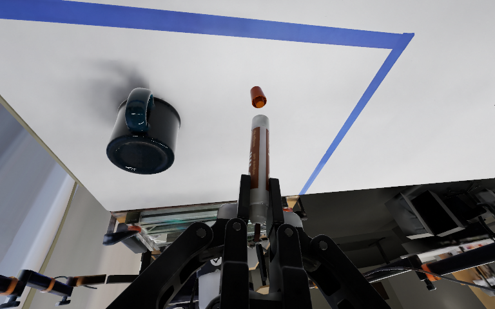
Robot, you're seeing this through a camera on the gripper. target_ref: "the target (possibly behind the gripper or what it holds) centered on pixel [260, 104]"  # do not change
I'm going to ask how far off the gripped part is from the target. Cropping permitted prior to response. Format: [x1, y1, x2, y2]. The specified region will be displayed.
[220, 80, 320, 180]
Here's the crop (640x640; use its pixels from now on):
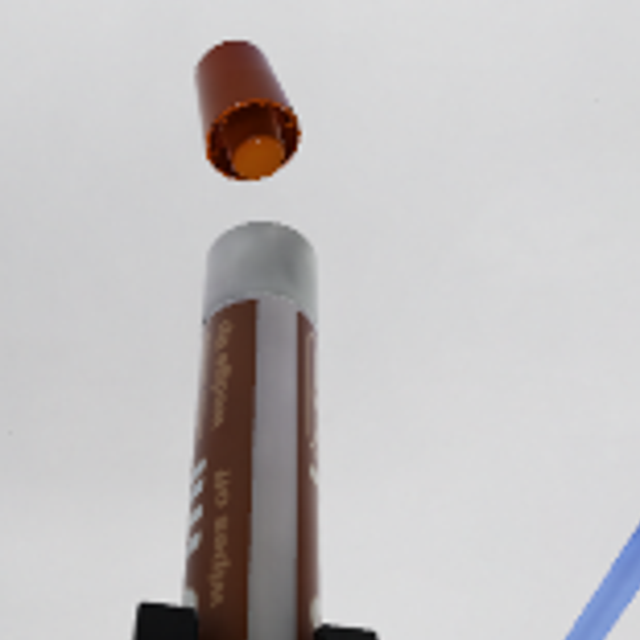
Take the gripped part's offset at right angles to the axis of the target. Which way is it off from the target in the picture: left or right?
Left
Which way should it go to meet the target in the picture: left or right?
Right
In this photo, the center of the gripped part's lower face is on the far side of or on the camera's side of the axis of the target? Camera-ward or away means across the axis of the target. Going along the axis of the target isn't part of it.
Camera's side
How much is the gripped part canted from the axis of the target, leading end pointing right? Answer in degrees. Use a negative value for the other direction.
12
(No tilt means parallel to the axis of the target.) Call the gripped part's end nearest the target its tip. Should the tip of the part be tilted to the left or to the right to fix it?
The tip should be tilted to the left.
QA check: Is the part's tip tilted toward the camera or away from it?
The tip is tilted 4° away from the camera.
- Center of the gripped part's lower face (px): (261, 264)
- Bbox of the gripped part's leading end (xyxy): [205, 219, 318, 306]
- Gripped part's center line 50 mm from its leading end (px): (253, 515)
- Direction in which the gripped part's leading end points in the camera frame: [0.06, -0.77, 0.64]
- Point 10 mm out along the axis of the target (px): (269, 192)
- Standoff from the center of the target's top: 41.1 mm
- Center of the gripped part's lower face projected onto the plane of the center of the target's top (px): (214, 111)
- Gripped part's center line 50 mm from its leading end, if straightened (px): (338, 513)
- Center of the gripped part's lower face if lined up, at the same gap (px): (308, 310)
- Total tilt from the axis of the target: 13 degrees
